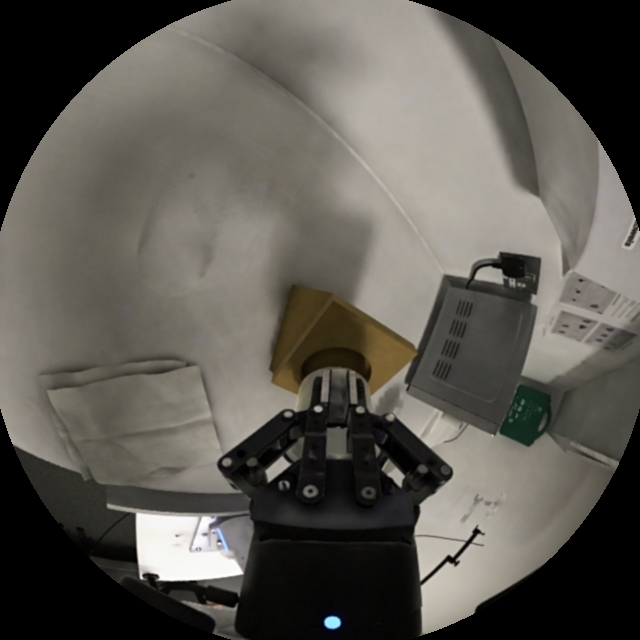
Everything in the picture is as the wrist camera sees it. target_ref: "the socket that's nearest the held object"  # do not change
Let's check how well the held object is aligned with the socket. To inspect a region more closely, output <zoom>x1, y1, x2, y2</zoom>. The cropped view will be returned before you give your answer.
<zoom>230, 310, 430, 510</zoom>
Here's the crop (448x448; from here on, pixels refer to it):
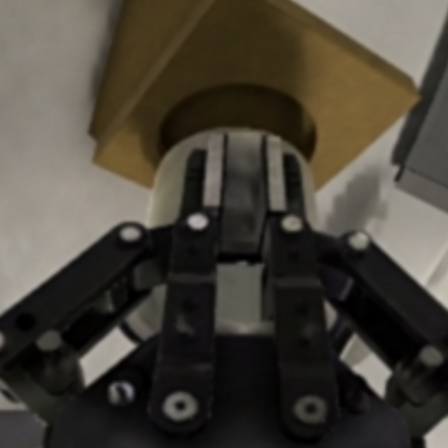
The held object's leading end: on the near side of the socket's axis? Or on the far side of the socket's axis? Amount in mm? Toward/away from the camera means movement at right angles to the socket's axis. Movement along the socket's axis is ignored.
far side, 18.2 mm
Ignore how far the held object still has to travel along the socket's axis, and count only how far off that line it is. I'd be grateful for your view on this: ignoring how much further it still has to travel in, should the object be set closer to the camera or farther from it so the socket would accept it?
closer
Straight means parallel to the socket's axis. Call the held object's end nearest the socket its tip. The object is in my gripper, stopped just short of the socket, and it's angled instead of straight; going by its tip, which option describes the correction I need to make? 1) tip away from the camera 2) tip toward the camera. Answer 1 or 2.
2
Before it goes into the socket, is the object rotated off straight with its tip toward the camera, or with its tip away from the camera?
It's rotated with its tip away from the camera.
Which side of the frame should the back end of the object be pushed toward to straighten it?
Right
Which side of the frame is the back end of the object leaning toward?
Left
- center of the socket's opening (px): (237, 146)
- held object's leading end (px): (234, 184)
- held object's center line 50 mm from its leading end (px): (231, 262)
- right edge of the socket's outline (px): (316, 141)
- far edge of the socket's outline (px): (238, 196)
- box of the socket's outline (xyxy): [156, 83, 317, 196]
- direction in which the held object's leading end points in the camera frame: [0.07, -0.44, 0.89]
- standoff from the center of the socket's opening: 9.8 mm
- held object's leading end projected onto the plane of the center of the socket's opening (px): (233, 170)
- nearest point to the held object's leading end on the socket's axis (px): (237, 160)
